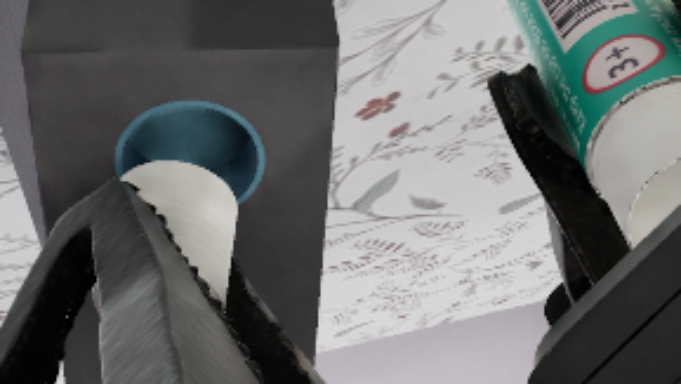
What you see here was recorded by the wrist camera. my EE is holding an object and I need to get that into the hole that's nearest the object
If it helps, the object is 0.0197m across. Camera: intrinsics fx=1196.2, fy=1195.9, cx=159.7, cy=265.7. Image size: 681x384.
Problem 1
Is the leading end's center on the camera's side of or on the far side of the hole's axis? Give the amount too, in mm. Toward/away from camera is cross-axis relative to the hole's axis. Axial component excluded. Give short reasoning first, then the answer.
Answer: Leading end at (175, 204), hole at (189, 162)
Gap along the axis ≈ 16.8 mm
Pushed straight in, it lands at (175, 140)
Its miss has a component of 22.2 px towards the camera
Scale that way ≈ 4.68 px/mm
Offset = 22.2 / 4.68 = 4.7 mm
Answer: camera's side, 4.7 mm

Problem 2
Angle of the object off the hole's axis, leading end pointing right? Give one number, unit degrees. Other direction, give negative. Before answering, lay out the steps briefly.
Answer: Leading end at (175, 204)
10 mm back along its center line: (166, 251)
If it were straight, that would be at (174, 246)
The difference has a component of 7.9 px left
At about 6.55 px/mm, that's 7.9 / 6.55 = 1.2 mm
Its rear end leans asin(1.2 / 10) = 7° that way, so its leading end points right
Answer: +7

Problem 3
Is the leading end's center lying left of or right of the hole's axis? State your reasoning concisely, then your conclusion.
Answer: Leading end at (175, 204), hole at (189, 162)
Gap along the axis ≈ 16.8 mm
Pushed straight in, it lands at (175, 140)
Its miss has a component of 13.8 px left
Scale that way ≈ 5.88 px/mm
Offset = 13.8 / 5.88 = 2.3 mm
Answer: left

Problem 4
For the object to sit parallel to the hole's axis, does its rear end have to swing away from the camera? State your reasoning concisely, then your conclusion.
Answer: Leading end at (175, 204)
10 mm back along its center line: (166, 251)
If it were straight, that would be at (174, 246)
The difference has a component of 6.0 px away from the camera
At about 4.85 px/mm, that's 6.0 / 4.85 = 1.2 mm
Its rear end leans asin(1.2 / 10) = 7° that way, so its leading end points towards the camera
Answer: no
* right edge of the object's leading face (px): (237, 210)
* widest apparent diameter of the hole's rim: 137 px
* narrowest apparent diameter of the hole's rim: 108 px
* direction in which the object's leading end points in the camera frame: [0.14, -0.76, 0.63]
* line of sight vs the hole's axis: 38 degrees
